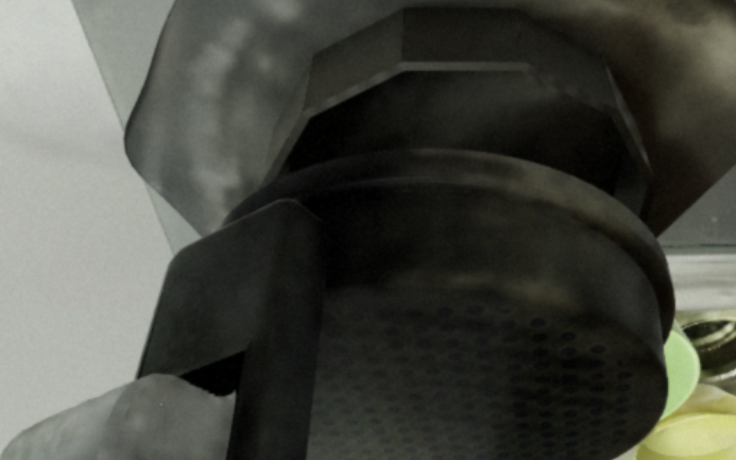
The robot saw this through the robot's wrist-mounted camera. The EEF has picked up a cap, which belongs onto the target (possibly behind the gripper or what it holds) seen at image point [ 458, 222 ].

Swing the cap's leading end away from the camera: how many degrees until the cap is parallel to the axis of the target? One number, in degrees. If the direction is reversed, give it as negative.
5
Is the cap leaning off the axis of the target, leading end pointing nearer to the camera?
yes
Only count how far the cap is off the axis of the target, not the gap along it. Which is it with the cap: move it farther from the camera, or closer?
Move it closer to the camera, 10.0 mm.
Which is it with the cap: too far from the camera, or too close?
Too far from the camera, 10.0 mm.
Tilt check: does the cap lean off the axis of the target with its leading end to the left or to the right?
right
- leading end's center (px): (435, 307)
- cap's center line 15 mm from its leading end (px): (432, 392)
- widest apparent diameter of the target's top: 393 px
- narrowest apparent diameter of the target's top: 278 px
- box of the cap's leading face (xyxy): [202, 145, 668, 409]
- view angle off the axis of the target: 45 degrees
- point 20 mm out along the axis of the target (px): (462, 322)
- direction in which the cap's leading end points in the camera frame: [0.01, -0.74, 0.67]
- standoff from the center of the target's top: 9.1 mm
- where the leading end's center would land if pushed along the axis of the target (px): (435, 264)
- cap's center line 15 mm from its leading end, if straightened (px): (436, 388)
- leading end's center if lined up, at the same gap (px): (460, 265)
